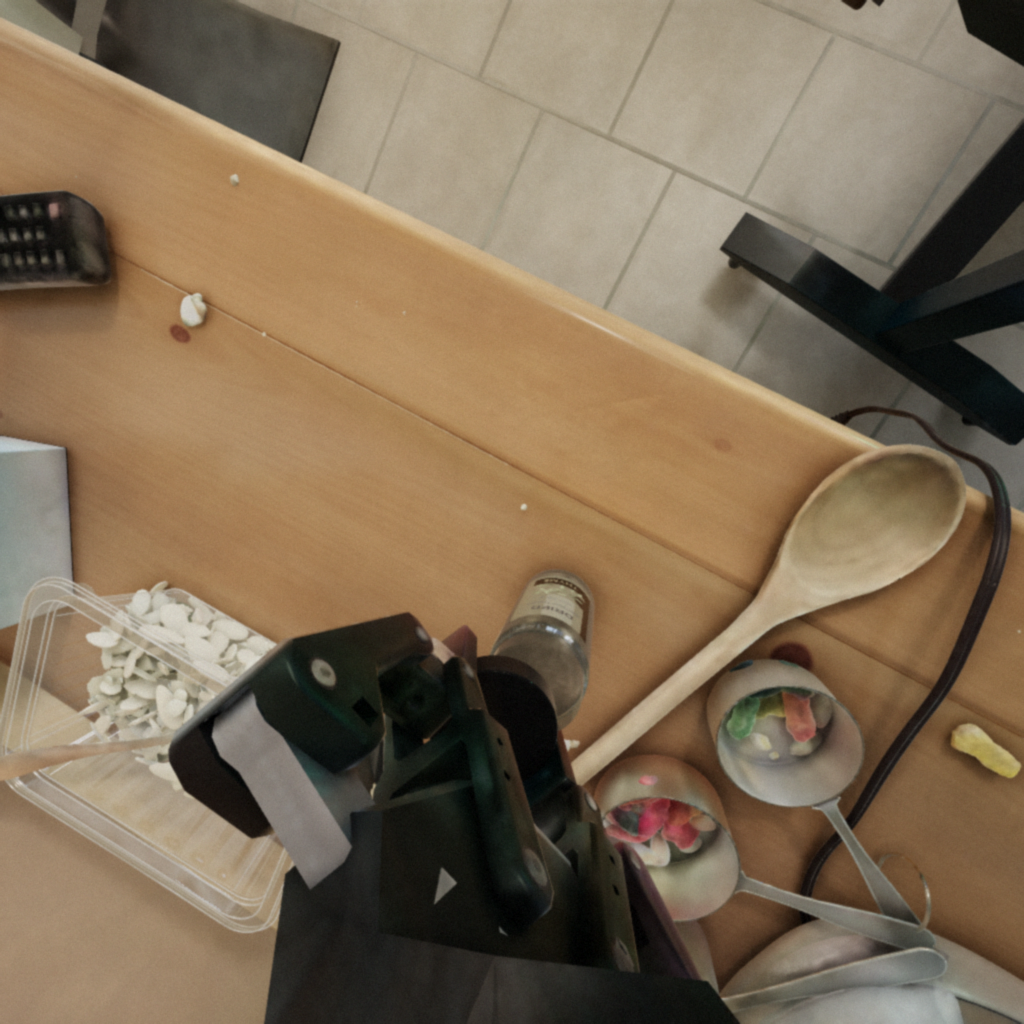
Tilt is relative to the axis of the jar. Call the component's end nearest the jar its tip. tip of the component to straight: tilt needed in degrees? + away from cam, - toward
-4°
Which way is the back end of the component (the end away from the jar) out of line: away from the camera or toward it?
Toward it
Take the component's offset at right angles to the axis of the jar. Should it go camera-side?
Yes.
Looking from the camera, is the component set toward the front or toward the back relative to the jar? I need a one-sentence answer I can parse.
It is set toward the back.
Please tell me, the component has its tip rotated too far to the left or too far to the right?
Too far to the left.
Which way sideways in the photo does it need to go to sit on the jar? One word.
right
